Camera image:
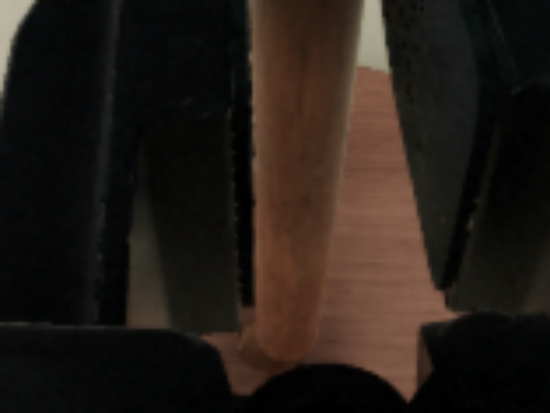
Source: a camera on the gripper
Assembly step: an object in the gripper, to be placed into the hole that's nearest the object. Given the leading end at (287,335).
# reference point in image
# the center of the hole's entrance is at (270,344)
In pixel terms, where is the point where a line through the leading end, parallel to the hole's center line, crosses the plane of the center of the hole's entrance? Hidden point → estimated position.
(287,338)
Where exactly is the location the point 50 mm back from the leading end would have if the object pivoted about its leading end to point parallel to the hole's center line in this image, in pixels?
(293,267)
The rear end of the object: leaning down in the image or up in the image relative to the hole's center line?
Up
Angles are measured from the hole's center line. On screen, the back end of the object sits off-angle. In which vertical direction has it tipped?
Up
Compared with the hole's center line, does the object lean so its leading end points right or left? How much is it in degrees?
0°
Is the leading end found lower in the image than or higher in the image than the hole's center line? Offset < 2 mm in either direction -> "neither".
neither
